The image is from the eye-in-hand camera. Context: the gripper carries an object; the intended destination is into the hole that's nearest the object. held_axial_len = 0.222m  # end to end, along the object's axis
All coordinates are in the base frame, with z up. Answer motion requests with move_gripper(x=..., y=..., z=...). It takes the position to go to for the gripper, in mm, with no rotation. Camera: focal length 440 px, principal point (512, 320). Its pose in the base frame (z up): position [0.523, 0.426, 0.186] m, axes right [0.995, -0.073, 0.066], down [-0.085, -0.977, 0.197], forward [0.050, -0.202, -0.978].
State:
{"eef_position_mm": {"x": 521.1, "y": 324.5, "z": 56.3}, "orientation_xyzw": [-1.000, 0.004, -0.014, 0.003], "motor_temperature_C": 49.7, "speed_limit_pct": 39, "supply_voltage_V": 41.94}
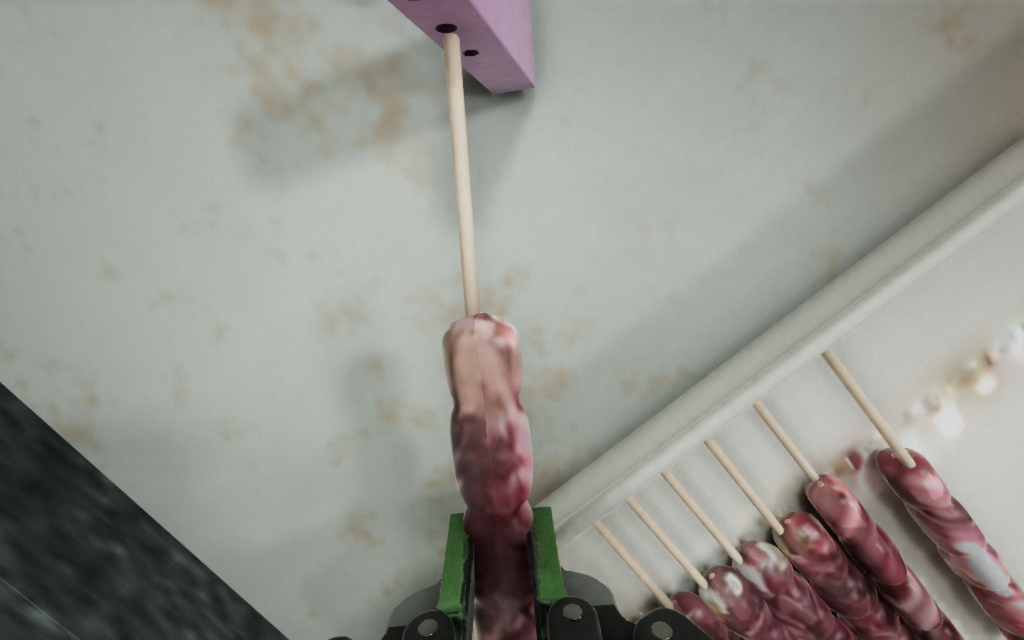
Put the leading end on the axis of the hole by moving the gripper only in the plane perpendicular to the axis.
move_gripper(x=520.0, y=324.5, z=54.8)
